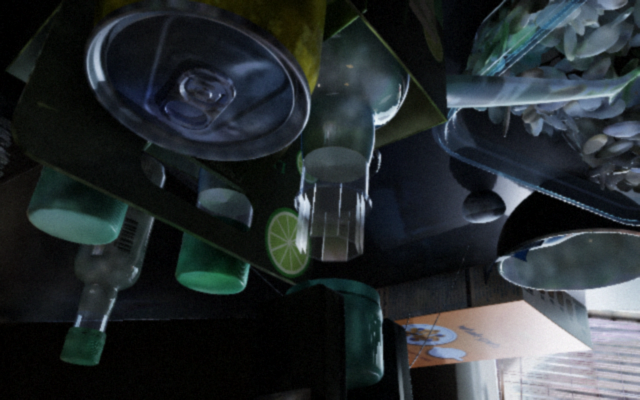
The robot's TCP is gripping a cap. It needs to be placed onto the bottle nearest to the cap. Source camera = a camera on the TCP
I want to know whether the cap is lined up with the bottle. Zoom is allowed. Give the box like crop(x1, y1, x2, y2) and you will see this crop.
crop(250, 180, 420, 350)
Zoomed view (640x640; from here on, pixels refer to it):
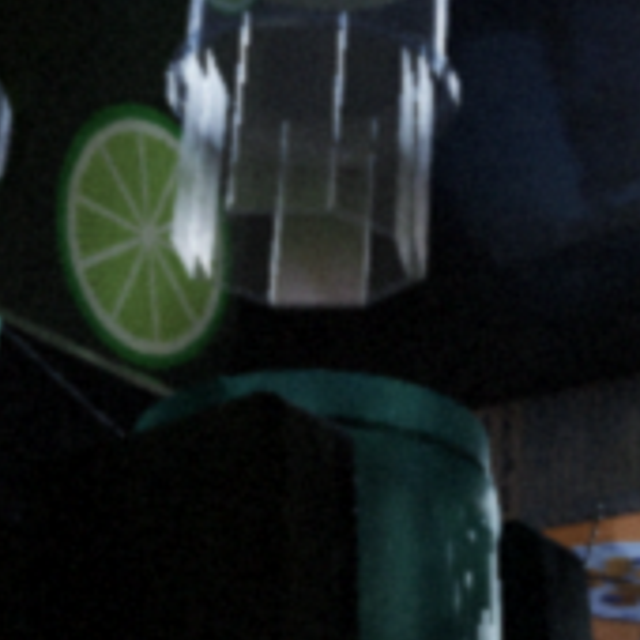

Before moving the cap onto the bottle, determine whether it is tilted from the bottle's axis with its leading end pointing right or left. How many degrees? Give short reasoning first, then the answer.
Leading end at (310, 442)
10 mm back along its center line: (308, 581)
If it were straight, that would be at (300, 583)
The difference has a component of 8.1 px right
At about 14.75 px/mm, that's 8.1 / 14.75 = 0.5 mm
Its tail end leans asin(0.5 / 10) = 3° that way, so its leading end points left
Answer: left, 3 deg

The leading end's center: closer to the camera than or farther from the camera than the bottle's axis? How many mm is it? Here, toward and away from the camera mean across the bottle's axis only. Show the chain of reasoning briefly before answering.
Leading end at (310, 442), bottle at (299, 259)
Gap along the axis ≈ 18.5 mm
Pushed straight on, it lands at (326, 206)
Its miss has a component of 54.2 px closer to the camera
Scale that way ≈ 5.44 px/mm
Offset = 54.2 / 5.44 = 10.0 mm
Answer: closer, 10.0 mm

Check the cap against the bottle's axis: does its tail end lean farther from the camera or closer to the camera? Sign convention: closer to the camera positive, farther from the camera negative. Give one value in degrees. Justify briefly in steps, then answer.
Leading end at (310, 442)
10 mm back along its center line: (308, 581)
If it were straight, that would be at (300, 583)
The difference has a component of 2.3 px closer to the camera
At about 3.86 px/mm, that's 2.3 / 3.86 = 0.6 mm
Its tail end leans asin(0.6 / 10) = 3° that way, so its leading end points farther from the camera
Answer: 3
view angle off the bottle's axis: 66 deg
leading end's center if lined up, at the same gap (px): (282, 483)
